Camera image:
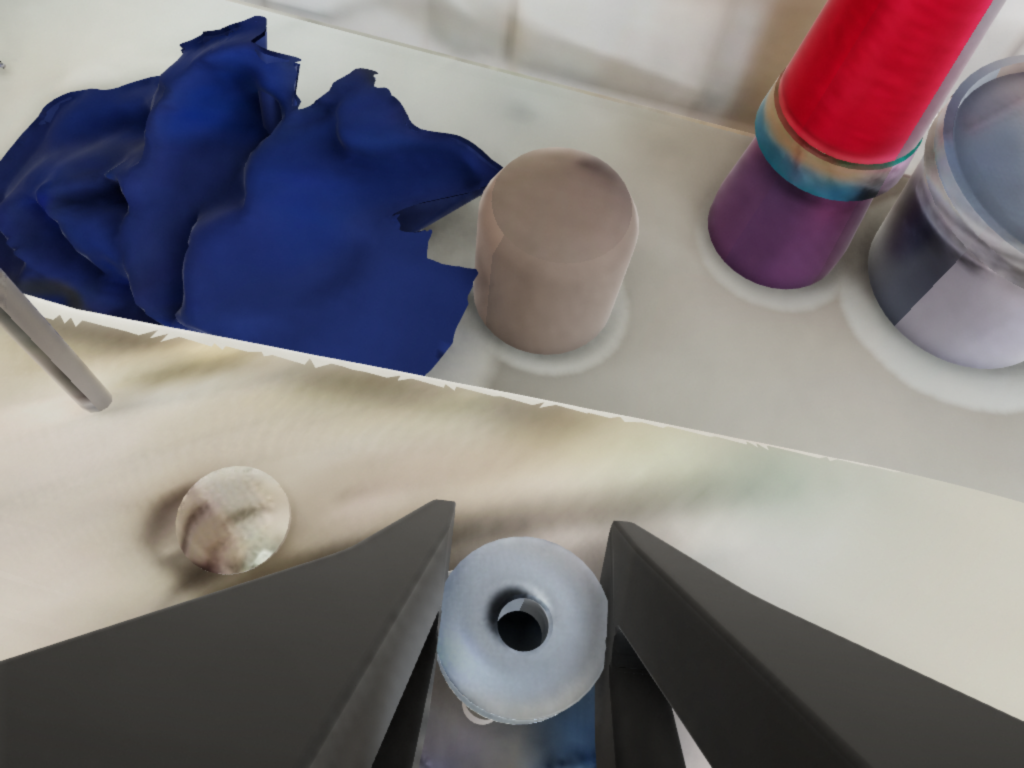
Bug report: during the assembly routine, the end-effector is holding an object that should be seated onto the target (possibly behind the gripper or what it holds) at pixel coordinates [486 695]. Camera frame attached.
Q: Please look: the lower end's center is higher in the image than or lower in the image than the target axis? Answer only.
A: higher

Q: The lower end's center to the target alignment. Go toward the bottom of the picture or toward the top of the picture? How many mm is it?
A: 7 mm down

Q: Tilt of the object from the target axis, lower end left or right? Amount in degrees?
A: 0.0°

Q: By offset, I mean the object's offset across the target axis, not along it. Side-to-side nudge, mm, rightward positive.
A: -4 mm
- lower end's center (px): x=517, y=635
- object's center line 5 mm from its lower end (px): x=521, y=629
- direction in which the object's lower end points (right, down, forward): [-0.07, 0.42, 0.90]

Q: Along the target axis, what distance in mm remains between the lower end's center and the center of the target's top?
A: Hard to tell from nearly end-on: roughly 0 to 12 mm. A side view would help.
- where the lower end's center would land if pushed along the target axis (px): x=516, y=638
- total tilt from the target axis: 0.5°
